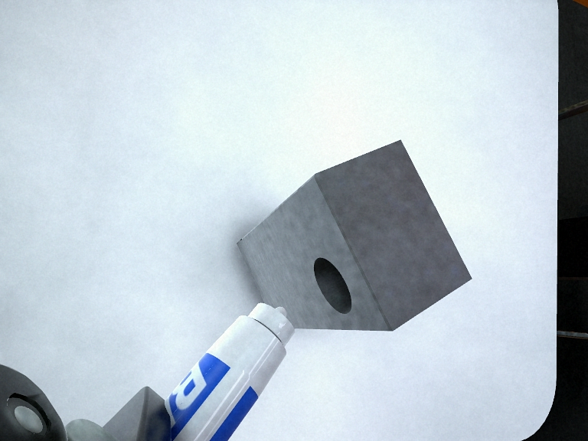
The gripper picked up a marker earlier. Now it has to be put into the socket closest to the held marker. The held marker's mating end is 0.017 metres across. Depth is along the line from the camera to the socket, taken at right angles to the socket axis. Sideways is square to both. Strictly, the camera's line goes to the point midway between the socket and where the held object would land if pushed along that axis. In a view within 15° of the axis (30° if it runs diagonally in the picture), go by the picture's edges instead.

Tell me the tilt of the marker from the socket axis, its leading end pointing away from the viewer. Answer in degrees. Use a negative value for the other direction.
4
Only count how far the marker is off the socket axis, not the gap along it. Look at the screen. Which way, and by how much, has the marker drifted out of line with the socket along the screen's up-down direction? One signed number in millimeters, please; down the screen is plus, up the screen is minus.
-0.8 mm
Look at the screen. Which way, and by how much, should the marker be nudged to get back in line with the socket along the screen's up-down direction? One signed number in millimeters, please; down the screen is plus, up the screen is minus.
+0.8 mm
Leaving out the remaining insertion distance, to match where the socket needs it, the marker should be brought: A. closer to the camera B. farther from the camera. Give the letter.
B
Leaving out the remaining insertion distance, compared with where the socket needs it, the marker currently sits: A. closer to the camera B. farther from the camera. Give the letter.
A
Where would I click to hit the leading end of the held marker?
[284, 308]
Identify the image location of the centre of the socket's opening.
[331, 285]
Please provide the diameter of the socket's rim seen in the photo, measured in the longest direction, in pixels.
63
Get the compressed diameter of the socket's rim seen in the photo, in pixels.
26
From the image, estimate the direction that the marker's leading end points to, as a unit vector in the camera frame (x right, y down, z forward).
[0.58, -0.64, 0.50]
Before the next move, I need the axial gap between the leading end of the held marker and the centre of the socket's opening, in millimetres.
17.8
